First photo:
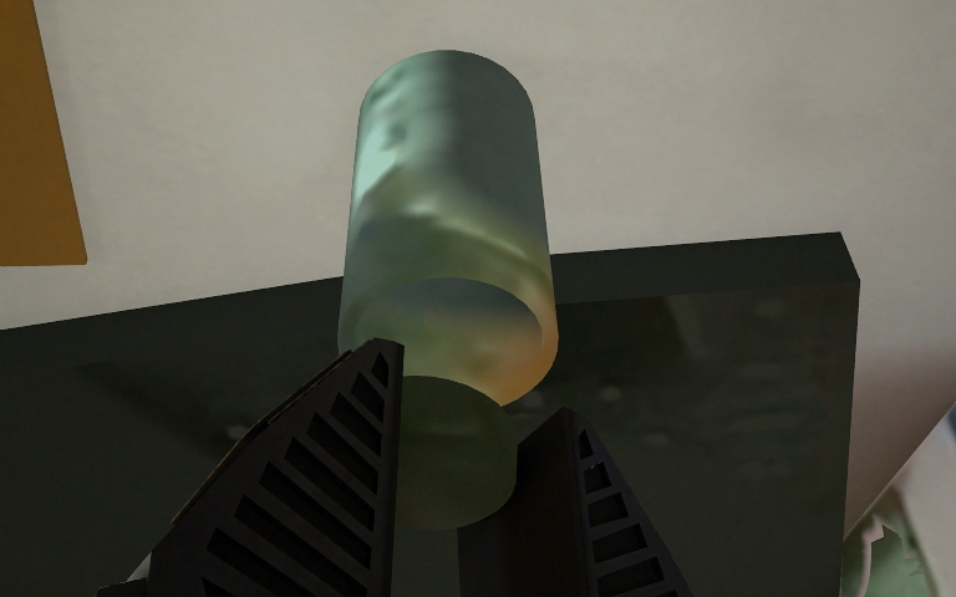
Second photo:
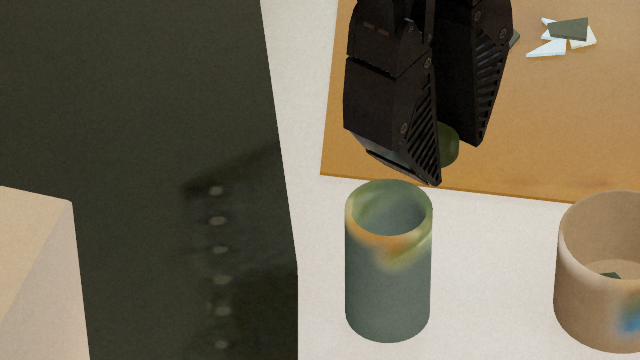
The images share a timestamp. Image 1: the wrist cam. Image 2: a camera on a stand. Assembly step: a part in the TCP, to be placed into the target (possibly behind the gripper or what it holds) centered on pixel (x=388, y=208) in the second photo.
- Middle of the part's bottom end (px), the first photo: (425, 436)
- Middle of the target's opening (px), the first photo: (448, 347)
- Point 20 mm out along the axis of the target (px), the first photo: (448, 439)
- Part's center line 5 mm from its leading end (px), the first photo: (421, 465)
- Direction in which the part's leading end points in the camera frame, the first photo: [0.06, -0.68, 0.73]
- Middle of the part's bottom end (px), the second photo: (427, 151)
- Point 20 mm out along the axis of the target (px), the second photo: (389, 175)
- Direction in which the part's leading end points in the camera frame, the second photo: [-0.02, 0.77, 0.63]
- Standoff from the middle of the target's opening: 32 mm
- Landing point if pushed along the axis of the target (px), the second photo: (426, 205)
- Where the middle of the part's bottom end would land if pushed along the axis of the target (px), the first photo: (427, 279)
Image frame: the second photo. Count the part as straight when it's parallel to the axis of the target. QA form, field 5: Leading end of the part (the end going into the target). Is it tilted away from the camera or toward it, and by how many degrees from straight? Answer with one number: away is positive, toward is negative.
-5°
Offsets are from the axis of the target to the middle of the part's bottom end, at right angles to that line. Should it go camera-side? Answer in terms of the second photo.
Yes.
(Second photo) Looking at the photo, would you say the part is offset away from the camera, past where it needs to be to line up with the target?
Yes
